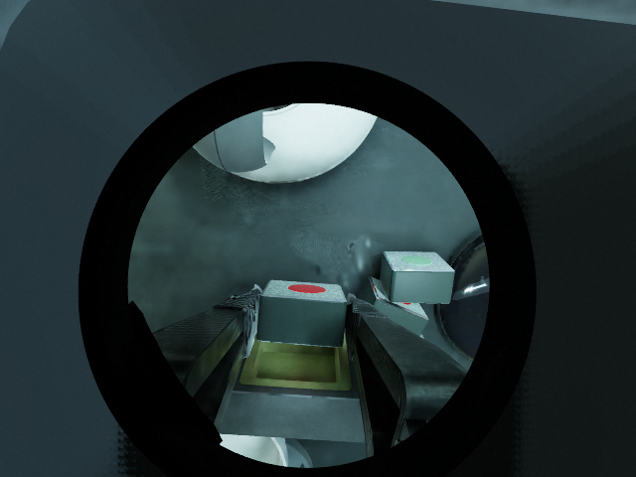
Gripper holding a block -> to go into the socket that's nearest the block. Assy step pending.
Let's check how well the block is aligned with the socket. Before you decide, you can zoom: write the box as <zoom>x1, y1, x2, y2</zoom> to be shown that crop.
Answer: <zoom>230, 260, 390, 420</zoom>
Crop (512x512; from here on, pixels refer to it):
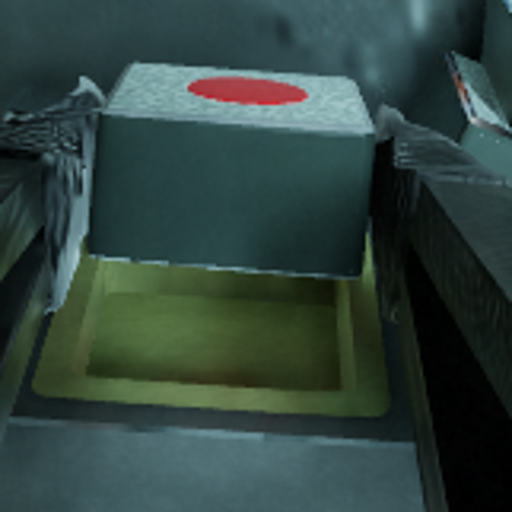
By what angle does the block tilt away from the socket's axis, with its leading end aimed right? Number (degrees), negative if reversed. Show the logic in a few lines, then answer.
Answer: Leading end at (228, 233)
20 mm back along its center line: (240, 101)
If it were straight, that would be at (238, 112)
The difference has a component of 1.5 px right
At about 6.76 px/mm, that's 1.5 / 6.76 = 0.2 mm
Its tail end leans asin(0.2 / 20) = 1° that way, so its leading end points left
=> -1
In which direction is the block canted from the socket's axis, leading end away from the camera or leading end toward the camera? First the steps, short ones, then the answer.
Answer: If it were straight, the block would be seen about 58° from end-on
It's seen about 73° from end-on
Its tail end leans 73 - 58 = 15° away from the camera, so its leading end points toward the camera
=> Toward
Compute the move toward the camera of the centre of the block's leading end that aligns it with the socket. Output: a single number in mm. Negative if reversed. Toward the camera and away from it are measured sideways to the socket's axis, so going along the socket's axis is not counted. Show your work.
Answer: Leading end at (228, 233), socket at (222, 299)
Gap along the axis ≈ 12.7 mm
Pushed straight in, it lands at (222, 306)
Its miss has a component of 6.6 px toward the camera
Scale that way ≈ 3.97 px/mm
Offset = 6.6 / 3.97 = 1.7 mm
=> -1.7
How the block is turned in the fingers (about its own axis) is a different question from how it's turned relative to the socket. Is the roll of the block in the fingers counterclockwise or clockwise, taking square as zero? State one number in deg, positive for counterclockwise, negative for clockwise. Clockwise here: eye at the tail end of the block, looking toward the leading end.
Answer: 0
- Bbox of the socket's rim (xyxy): [67, 222, 362, 395]
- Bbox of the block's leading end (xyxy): [82, 190, 368, 287]
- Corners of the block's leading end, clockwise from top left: (116, 190), (343, 209), (368, 287), (82, 263)
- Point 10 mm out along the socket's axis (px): (226, 242)
